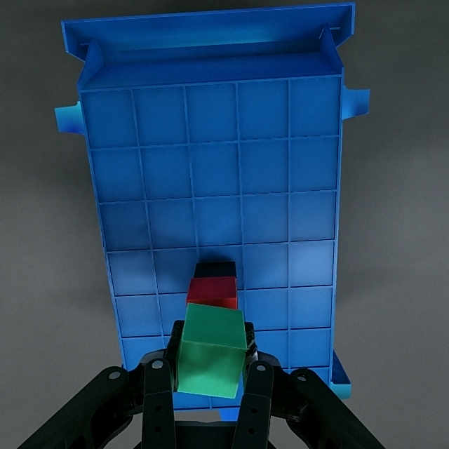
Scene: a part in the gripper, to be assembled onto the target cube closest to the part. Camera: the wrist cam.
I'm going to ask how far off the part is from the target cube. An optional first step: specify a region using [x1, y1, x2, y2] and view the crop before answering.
[150, 250, 280, 380]
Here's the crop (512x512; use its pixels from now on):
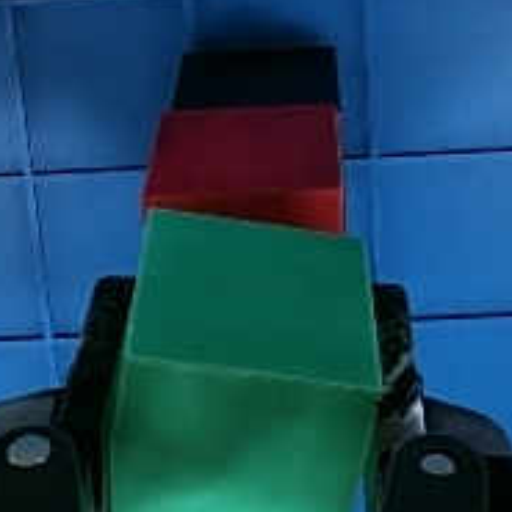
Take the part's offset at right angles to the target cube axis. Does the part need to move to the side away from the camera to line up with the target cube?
Yes
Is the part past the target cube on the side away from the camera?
No
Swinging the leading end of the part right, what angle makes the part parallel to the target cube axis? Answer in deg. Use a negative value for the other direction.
+1
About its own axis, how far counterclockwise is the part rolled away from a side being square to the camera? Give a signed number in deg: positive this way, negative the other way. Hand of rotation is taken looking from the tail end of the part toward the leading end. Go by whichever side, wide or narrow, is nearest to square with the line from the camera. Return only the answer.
-7
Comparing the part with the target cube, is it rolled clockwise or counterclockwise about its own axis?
clockwise
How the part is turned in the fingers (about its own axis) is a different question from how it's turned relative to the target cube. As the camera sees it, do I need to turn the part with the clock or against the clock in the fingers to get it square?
against
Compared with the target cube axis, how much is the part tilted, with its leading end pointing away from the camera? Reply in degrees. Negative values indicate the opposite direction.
-4
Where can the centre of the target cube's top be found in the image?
[247, 281]
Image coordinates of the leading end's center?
[240, 310]
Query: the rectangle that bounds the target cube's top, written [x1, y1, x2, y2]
[139, 187, 350, 371]
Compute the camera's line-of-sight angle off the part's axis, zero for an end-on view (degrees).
38°
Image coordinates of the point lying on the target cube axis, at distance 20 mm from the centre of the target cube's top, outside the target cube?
[242, 351]
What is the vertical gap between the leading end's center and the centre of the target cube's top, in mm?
15.3 mm
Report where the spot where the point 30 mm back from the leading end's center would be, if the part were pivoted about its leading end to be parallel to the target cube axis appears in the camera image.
[231, 436]
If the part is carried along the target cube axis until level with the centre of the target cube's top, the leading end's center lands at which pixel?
[243, 259]
